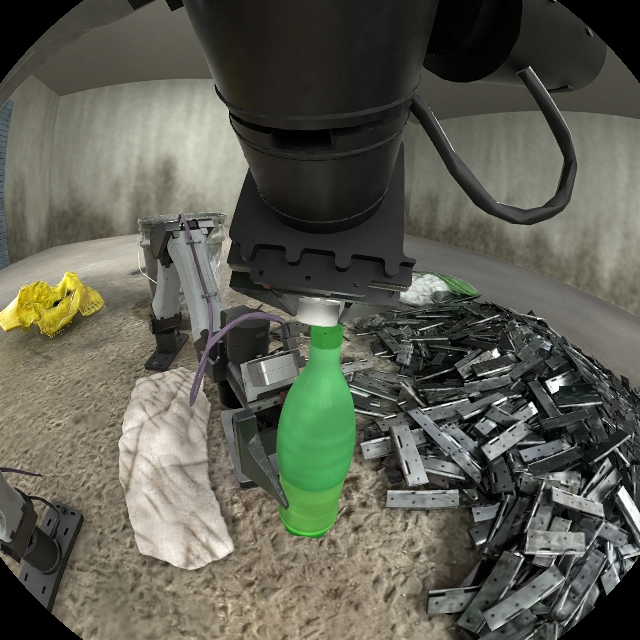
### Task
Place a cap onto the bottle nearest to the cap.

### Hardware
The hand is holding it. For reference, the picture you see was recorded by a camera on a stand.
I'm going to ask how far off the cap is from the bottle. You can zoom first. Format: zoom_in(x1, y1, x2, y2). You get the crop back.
zoom_in(270, 250, 370, 350)
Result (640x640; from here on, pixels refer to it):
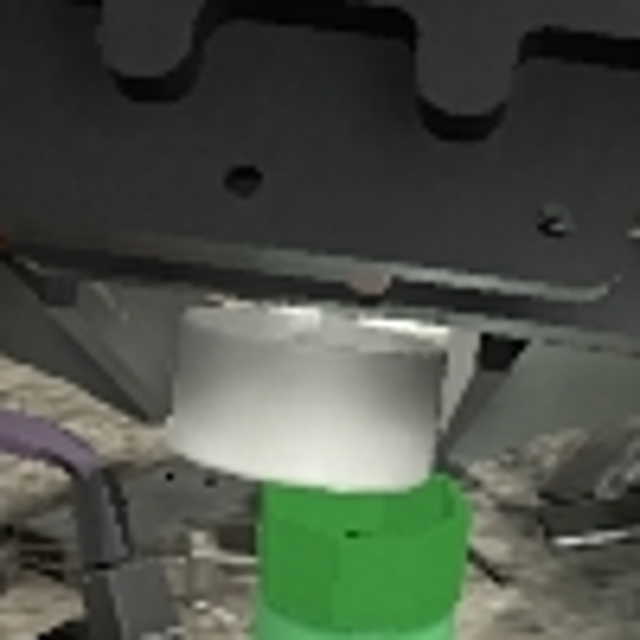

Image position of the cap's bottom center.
[295, 461]

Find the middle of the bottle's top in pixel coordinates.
[366, 495]

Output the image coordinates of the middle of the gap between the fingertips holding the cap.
[322, 336]

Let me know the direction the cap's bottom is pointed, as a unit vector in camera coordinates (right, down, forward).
[-0.14, 0.98, 0.17]

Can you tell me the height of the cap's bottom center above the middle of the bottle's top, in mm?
5 mm

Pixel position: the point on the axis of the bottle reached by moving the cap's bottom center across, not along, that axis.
[370, 454]

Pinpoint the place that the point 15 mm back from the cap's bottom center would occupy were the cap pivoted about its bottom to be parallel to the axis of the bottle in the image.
[305, 334]

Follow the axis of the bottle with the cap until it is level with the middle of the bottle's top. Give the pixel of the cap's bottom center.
[292, 502]

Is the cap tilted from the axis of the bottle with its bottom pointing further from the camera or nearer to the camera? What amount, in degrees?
Nearer, 13.2 degrees

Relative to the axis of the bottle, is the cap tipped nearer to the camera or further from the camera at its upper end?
Further

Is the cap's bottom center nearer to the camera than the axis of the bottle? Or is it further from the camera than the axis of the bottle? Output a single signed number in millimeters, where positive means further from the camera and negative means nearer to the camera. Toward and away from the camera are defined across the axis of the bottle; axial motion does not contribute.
-4

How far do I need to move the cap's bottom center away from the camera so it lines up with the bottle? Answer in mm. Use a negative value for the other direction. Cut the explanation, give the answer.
4

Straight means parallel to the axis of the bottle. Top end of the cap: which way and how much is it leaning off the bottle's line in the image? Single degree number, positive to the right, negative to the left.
3.5°
